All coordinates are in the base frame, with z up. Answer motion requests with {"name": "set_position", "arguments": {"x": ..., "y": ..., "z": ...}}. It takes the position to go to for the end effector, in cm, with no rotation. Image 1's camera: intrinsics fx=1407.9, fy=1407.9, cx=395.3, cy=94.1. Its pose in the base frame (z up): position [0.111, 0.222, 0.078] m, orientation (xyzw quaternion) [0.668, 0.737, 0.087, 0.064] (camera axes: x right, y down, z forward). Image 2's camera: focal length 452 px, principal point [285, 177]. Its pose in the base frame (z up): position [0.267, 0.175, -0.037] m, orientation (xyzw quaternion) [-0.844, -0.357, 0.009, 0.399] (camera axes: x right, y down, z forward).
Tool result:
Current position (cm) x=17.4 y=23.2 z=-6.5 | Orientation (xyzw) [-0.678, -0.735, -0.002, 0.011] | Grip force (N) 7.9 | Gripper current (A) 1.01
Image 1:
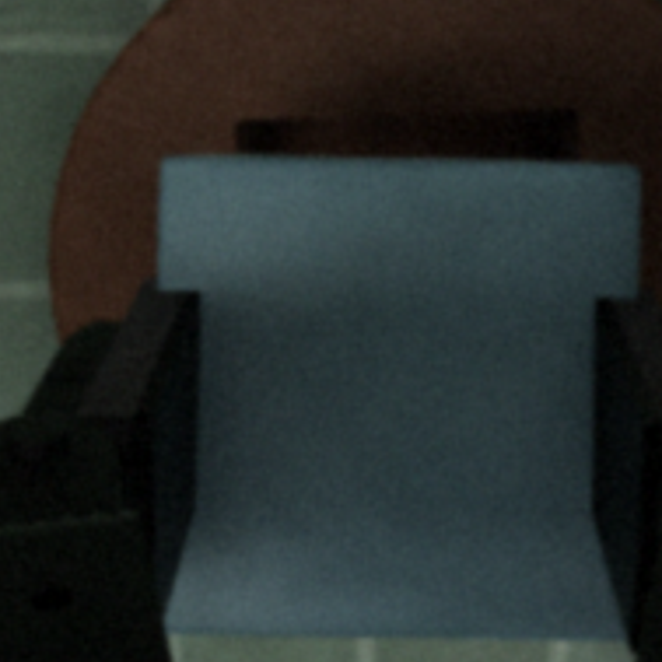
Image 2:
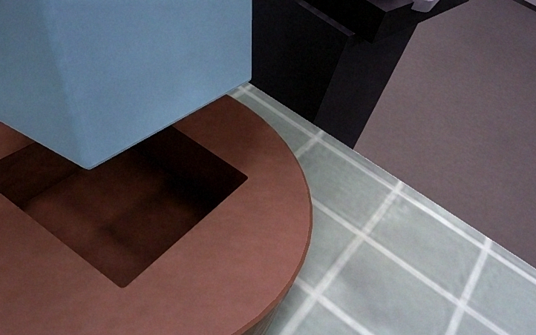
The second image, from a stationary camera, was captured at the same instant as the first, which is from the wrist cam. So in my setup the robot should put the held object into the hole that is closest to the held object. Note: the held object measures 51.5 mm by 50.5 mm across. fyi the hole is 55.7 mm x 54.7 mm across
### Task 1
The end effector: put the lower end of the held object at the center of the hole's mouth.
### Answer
{"name": "set_position", "arguments": {"x": 17.6, "y": 23.6, "z": -9.8}}
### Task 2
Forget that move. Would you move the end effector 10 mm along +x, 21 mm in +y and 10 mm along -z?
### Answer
{"name": "set_position", "arguments": {"x": 18.4, "y": 25.3, "z": -7.5}}
